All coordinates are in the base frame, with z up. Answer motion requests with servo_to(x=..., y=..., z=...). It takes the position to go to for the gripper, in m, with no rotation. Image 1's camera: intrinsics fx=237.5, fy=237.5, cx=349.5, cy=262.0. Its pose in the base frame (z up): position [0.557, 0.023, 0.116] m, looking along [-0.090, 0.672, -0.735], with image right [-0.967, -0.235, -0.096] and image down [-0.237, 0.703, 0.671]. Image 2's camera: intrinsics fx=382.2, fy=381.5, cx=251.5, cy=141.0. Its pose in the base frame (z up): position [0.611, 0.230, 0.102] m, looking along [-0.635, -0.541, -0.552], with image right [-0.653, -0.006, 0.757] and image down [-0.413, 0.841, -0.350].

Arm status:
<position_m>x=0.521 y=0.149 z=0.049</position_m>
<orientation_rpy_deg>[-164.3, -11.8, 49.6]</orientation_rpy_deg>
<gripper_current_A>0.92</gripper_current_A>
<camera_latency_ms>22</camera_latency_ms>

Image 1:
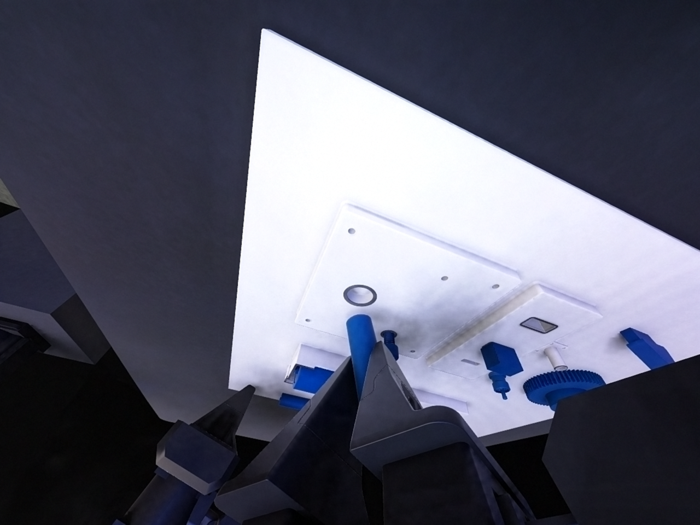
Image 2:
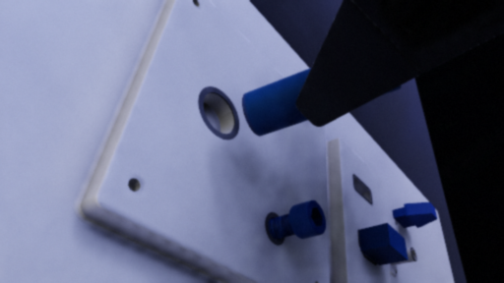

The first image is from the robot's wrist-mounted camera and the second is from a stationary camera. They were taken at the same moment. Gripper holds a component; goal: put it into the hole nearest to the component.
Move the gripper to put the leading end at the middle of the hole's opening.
servo_to(x=0.523, y=0.142, z=0.034)

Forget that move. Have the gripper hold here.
servo_to(x=0.521, y=0.149, z=0.049)

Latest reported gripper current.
0.92 A
